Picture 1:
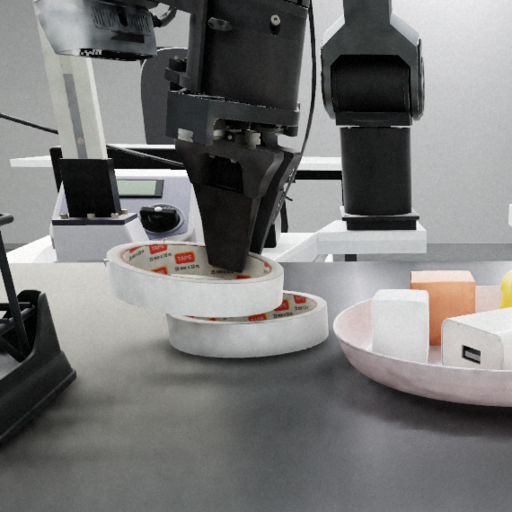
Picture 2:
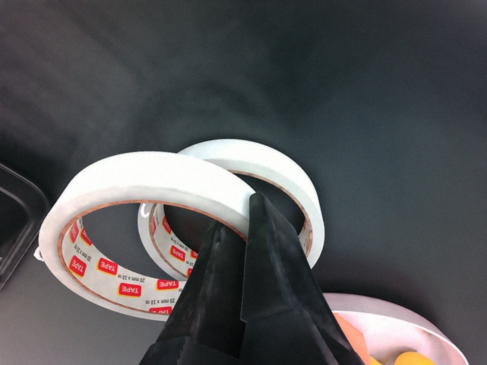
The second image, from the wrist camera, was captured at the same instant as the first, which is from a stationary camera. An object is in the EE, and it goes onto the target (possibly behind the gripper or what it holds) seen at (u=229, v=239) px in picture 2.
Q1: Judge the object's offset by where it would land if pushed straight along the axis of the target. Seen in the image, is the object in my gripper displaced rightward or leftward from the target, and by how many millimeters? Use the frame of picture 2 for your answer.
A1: Leftward, 27 mm
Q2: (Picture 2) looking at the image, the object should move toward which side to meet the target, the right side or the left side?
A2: the right side
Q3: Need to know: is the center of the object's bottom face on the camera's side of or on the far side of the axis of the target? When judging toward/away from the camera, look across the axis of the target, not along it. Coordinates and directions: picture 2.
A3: camera's side
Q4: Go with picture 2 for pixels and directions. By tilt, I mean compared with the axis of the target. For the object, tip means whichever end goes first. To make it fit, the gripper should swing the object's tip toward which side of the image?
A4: Right
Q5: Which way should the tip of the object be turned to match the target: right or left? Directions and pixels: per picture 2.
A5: Right
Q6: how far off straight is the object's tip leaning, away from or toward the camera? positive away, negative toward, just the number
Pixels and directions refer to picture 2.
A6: -6°
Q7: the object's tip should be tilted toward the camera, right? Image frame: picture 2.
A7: no
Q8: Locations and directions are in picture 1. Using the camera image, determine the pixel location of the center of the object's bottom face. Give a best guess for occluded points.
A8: [198, 292]
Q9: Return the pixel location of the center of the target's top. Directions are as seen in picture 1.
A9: [248, 305]
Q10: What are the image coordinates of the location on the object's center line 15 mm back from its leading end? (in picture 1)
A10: [198, 266]
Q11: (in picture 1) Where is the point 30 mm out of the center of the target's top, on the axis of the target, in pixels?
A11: [242, 252]
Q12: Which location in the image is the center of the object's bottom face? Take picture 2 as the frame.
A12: [171, 235]
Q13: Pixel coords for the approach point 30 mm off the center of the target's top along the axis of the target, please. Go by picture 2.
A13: [220, 292]
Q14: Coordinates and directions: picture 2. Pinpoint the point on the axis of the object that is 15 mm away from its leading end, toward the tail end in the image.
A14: [164, 263]
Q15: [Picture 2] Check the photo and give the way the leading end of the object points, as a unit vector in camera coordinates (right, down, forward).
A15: [0.01, -0.65, 0.76]
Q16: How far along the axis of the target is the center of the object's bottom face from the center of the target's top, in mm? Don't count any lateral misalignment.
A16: 9 mm
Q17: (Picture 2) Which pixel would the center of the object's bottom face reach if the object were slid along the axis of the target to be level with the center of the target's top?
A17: [176, 221]
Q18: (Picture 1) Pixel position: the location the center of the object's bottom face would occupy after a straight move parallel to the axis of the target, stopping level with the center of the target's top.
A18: [200, 309]
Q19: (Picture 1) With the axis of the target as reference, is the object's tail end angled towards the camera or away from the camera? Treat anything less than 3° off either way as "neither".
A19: towards
